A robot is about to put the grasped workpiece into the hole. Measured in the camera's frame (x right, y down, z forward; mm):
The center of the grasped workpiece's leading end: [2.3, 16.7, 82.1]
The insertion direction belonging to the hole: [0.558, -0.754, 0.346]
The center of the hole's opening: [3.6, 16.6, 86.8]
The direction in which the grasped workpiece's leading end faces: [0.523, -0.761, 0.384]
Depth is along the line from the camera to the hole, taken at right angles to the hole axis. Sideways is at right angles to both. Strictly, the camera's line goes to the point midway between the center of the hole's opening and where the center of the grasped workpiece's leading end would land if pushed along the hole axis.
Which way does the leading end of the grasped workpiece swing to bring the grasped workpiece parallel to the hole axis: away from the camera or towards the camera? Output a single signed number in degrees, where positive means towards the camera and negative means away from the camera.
+2

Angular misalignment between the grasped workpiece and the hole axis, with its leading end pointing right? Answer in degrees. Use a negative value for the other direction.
-2

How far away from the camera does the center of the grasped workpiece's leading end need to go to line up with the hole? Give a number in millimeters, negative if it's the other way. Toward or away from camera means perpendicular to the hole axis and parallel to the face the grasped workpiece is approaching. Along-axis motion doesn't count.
+4
